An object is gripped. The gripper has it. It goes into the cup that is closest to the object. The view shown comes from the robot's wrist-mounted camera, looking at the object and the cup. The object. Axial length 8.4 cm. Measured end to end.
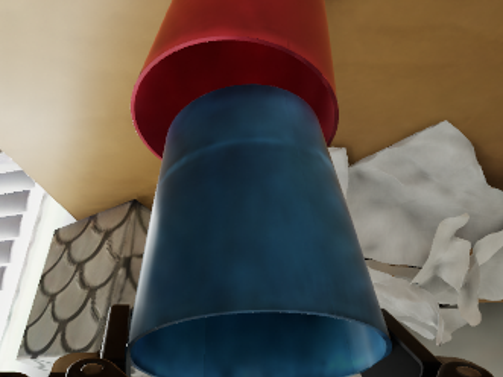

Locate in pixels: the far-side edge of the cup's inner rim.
[223, 182]

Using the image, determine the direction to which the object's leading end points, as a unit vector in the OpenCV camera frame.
[0.02, -0.90, 0.44]

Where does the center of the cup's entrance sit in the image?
[230, 124]

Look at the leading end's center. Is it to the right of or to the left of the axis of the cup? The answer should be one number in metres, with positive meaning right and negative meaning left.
0.0049

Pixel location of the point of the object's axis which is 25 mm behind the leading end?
[244, 198]

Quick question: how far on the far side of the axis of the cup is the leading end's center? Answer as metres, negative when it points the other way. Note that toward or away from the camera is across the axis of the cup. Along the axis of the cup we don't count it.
0.0024

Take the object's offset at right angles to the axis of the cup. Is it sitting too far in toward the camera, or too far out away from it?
Too far out away from it

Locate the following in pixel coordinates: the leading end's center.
[241, 143]

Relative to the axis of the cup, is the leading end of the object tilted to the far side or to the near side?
Far side

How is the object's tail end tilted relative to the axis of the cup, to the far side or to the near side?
Near side

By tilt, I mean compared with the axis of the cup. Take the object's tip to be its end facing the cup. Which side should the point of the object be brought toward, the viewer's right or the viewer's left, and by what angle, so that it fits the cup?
The viewer's right, 8°

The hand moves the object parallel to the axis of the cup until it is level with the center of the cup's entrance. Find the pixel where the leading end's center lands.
[243, 130]

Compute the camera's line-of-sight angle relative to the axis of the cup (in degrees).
48

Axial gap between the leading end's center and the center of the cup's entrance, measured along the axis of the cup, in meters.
0.0062 m
